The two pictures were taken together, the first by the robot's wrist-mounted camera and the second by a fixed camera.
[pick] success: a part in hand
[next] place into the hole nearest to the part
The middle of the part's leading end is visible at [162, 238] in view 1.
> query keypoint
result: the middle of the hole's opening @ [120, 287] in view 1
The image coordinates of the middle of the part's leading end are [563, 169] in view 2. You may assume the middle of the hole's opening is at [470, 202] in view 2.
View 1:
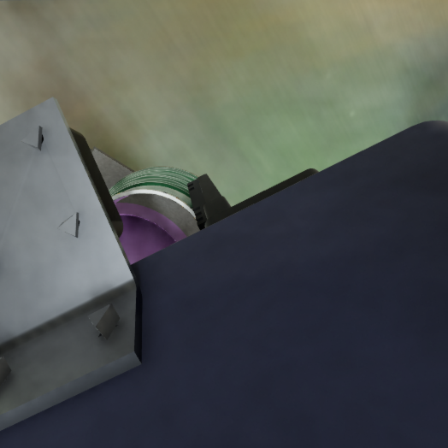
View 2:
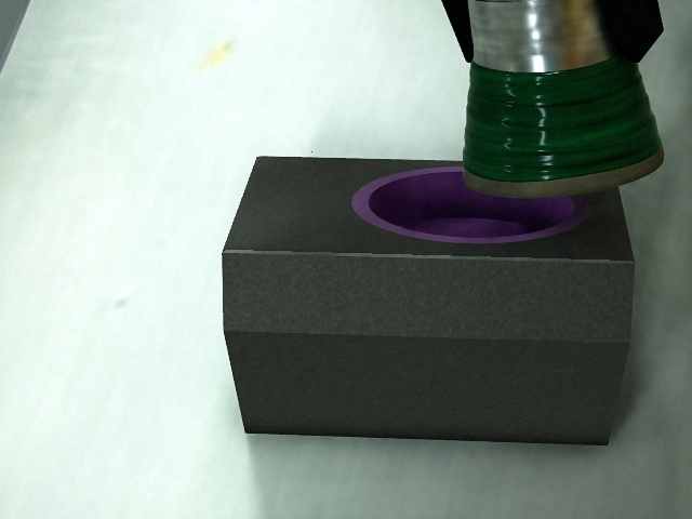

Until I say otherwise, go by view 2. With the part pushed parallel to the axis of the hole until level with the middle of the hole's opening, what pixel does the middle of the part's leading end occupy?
[561, 210]
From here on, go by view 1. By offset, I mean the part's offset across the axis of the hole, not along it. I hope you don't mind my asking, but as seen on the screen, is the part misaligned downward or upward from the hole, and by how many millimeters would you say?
Upward, 20 mm
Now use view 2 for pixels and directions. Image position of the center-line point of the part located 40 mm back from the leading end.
[548, 32]
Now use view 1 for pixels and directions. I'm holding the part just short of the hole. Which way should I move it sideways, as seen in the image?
Left.
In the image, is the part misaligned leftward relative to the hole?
No
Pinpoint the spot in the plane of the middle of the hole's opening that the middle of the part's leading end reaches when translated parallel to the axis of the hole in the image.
[162, 238]
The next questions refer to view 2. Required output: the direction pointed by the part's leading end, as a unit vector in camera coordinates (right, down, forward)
[0.14, 0.94, 0.30]
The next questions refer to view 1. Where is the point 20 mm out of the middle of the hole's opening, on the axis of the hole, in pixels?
[116, 292]
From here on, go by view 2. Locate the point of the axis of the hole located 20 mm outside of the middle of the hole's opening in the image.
[472, 137]
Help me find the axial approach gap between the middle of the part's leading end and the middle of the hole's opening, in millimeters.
12 mm
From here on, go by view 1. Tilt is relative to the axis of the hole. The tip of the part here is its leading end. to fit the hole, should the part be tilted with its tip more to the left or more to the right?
left
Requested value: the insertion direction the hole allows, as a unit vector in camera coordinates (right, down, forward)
[0.03, 0.21, 0.98]
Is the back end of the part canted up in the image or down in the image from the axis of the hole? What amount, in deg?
Down, 6°
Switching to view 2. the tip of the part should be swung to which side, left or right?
left
